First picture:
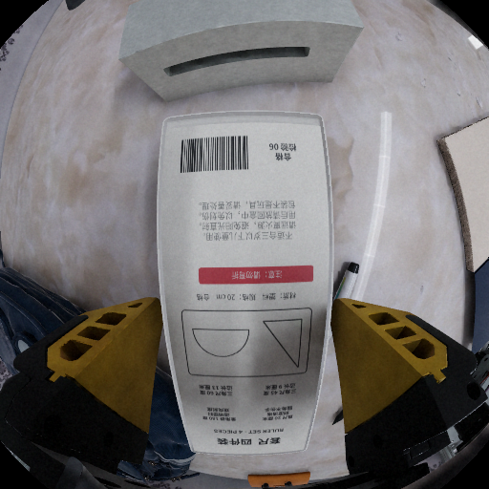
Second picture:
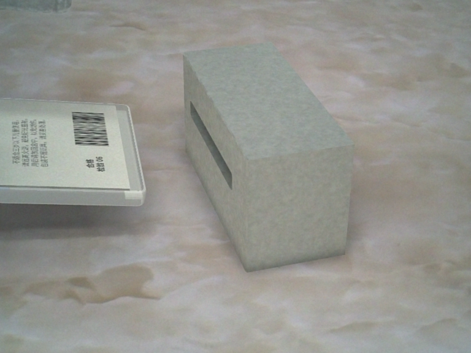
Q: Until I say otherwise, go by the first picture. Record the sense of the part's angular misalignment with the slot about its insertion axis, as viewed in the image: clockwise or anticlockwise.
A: clockwise

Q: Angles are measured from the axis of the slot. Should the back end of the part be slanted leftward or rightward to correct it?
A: It should be slanted rightward.

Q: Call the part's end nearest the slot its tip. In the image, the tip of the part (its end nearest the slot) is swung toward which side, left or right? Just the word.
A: right

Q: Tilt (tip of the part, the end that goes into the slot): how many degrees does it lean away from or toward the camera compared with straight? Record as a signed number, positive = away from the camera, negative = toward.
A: 9°
